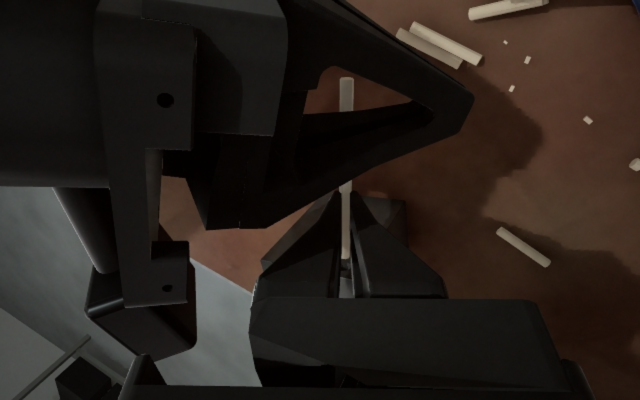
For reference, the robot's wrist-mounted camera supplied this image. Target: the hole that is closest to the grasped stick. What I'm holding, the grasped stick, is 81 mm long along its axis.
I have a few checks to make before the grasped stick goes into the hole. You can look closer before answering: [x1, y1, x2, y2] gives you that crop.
[280, 190, 380, 290]
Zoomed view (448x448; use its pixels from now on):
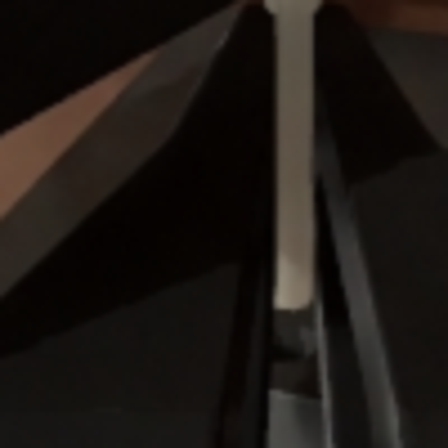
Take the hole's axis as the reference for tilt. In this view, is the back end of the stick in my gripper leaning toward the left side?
No
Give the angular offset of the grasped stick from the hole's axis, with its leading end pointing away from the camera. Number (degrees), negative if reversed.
3
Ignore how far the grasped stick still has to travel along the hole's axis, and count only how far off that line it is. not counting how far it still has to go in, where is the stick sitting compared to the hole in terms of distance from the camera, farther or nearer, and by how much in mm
farther, 4.0 mm
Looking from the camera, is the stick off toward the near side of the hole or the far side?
Far side
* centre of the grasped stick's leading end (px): (288,298)
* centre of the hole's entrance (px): (286,343)
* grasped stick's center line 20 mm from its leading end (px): (291,136)
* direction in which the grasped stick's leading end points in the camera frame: [0.02, 0.85, 0.53]
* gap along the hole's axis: 2.5 mm
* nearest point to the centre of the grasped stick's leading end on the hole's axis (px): (283,323)
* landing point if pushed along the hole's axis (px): (292,318)
